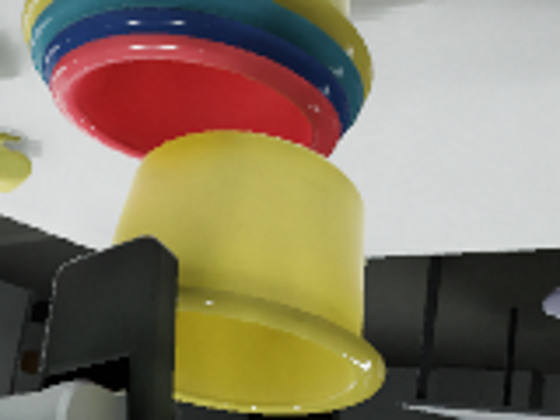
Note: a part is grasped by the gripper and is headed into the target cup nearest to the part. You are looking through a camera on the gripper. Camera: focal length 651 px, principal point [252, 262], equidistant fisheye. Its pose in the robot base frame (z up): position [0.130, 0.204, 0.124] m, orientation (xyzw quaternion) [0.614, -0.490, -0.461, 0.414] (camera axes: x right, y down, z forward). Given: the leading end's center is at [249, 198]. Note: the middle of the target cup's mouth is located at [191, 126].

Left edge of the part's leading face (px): [139, 175]
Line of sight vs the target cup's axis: 66 degrees
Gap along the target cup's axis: 15 mm
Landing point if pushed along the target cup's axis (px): [260, 138]
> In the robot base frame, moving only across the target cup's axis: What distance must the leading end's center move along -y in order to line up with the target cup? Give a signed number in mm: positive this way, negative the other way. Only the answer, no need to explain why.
-16
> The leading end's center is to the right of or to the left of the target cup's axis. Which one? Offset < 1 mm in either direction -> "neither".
Right
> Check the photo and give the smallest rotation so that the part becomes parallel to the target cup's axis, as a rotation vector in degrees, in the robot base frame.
[1, -14, 0]
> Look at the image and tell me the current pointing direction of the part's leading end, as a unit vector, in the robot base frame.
[-0.24, -0.02, -0.97]
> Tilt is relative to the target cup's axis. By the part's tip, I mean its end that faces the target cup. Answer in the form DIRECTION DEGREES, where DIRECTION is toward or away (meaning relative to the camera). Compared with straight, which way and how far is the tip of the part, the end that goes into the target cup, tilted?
away 14
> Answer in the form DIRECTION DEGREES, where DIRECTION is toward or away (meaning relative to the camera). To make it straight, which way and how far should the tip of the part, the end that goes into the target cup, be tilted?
toward 14
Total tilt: 14 degrees
